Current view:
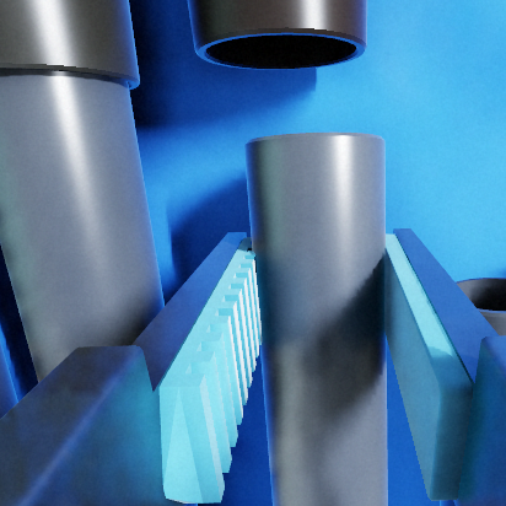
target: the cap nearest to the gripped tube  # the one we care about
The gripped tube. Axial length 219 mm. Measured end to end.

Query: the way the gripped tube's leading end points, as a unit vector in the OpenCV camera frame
[-0.03, -0.97, -0.22]
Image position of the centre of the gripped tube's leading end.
(314, 141)
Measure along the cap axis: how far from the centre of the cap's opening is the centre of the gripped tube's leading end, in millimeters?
14.7 mm
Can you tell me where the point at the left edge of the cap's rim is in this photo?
(207, 55)
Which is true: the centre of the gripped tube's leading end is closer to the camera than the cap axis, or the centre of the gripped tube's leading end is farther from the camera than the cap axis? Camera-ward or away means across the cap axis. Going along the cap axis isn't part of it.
closer
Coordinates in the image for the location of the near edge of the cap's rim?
(278, 31)
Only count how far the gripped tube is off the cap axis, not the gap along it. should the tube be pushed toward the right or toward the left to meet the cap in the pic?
toward the left
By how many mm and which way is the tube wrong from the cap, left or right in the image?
4.7 mm right
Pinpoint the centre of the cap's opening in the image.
(282, 53)
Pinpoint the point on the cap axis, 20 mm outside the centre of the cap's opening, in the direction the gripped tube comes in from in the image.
(290, 172)
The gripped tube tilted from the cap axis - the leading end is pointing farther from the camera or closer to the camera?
farther
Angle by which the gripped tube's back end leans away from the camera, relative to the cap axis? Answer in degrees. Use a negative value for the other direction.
-4
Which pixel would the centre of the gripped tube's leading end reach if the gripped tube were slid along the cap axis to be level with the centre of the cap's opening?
(310, 49)
